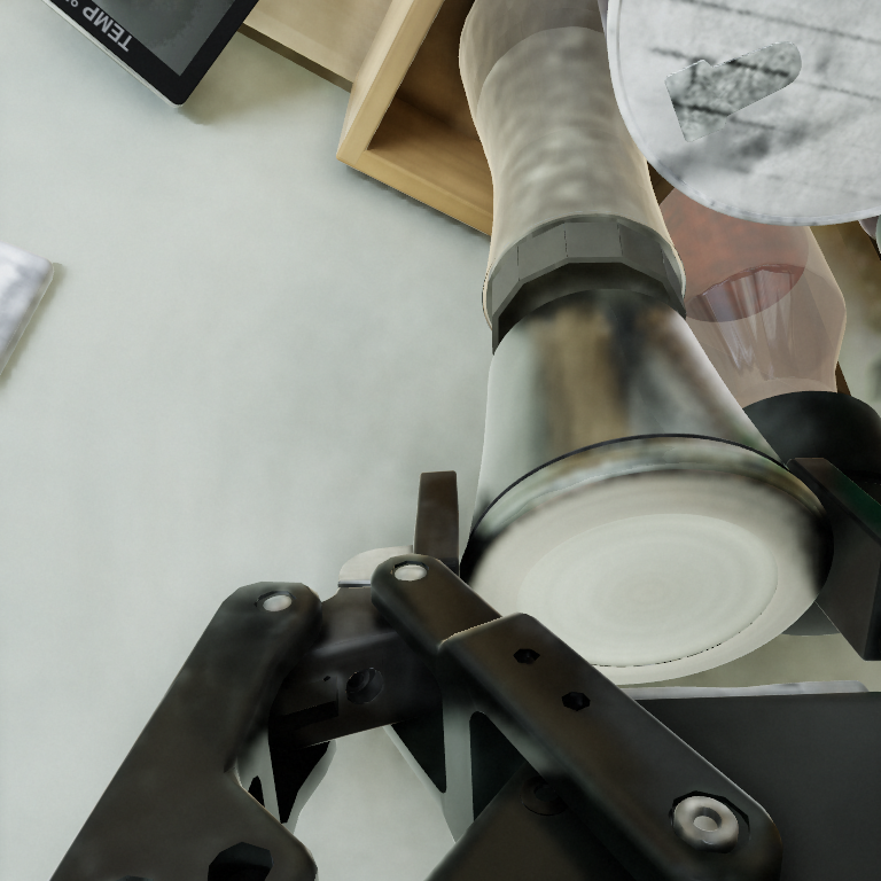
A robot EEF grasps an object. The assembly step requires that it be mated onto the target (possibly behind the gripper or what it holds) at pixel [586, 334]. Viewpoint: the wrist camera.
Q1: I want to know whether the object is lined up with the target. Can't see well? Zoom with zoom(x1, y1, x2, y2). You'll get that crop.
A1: zoom(260, 200, 790, 730)
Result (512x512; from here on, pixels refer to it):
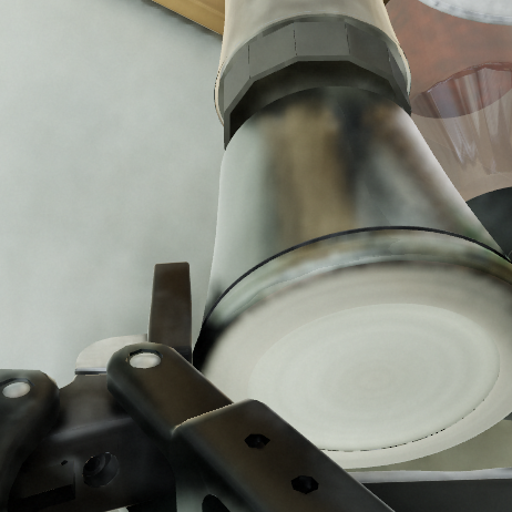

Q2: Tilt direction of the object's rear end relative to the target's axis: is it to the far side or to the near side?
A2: near side

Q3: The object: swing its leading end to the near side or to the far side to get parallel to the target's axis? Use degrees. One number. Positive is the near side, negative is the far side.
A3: 5

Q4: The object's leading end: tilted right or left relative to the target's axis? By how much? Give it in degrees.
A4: left, 4°

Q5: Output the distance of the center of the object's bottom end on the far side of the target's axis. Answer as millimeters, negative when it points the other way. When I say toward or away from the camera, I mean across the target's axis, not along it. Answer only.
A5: 8.2

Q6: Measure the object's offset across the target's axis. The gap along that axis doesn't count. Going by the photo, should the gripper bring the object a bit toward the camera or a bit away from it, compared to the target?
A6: A bit toward the camera, 8.2 mm.

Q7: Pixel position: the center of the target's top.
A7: (315, 130)

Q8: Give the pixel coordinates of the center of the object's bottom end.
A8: (320, 170)

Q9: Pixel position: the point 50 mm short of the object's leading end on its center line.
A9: (359, 335)

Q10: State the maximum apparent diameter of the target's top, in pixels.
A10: 188 px

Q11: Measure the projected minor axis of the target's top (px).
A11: 137 px

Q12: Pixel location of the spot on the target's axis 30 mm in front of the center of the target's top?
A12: (325, 226)

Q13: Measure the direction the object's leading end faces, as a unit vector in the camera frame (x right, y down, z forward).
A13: [-0.02, -0.69, 0.72]

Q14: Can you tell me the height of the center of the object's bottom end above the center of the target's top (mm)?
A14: 5.5 mm

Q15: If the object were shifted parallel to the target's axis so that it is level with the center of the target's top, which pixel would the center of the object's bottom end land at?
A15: (318, 154)

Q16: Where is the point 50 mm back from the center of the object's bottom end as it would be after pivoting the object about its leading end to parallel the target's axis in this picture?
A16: (340, 350)
